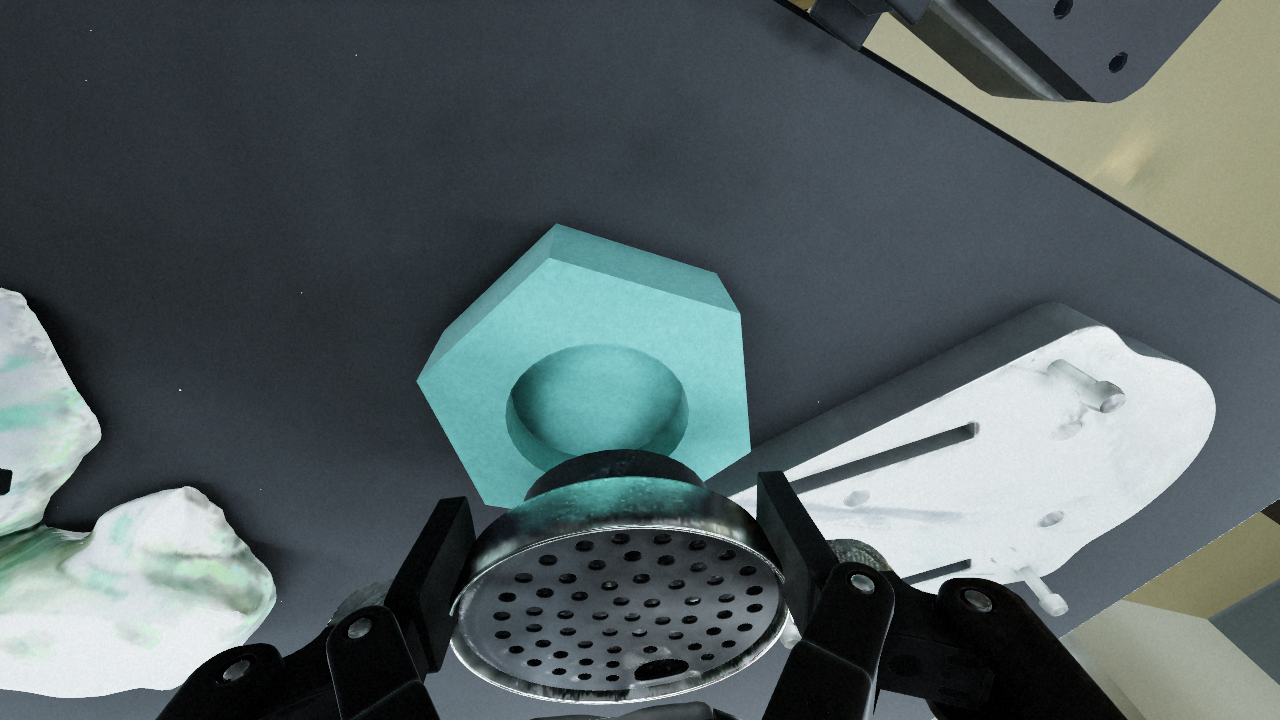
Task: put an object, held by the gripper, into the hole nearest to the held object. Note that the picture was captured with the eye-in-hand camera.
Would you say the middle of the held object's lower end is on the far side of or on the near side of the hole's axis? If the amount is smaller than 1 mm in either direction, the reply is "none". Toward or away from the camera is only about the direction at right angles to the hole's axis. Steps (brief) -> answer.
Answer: Leading end at [617, 515], hole at [598, 420]
Gap along the axis ≈ 31.7 mm
Pushed straight in, it lands at [613, 448]
Its miss has a component of 28.9 px to the far side
Scale that way ≈ 2.01 px/mm
Offset = 28.9 / 2.01 = 14.4 mm
=> Far side
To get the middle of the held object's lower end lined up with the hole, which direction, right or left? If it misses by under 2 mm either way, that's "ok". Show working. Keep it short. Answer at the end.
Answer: Leading end at [617, 515], hole at [598, 420]
Gap along the axis ≈ 31.7 mm
Pushed straight in, it lands at [613, 448]
Its miss has a component of 13.4 px right
Scale that way ≈ 2.66 px/mm
Offset = 13.4 / 2.66 = 5.0 mm
=> Left
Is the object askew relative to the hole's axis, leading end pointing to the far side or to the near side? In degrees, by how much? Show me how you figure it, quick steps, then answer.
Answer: If it were straight, the object would be seen about 51° from end-on
It's seen about 52° from end-on
Its tail end leans 52 - 51 = 1° to the far side, so its leading end points to the near side
=> 1° to the near side
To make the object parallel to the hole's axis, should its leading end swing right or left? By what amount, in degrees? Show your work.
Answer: Leading end at [617, 515]
30 mm back along its center line: [622, 606]
If it were straight, that would be at [622, 604]
The difference has a component of 0.4 px right
At about 3.64 px/mm, that's 0.4 / 3.64 = 0.1 mm
Its tail end leans asin(0.1 / 30) = 0° that way
=> 0°
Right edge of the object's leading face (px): [710, 509]
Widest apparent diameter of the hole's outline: 184 px
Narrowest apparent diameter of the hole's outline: 140 px
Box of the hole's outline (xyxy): [505, 344, 689, 483]
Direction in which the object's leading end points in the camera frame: [-0.09, -0.56, 0.83]
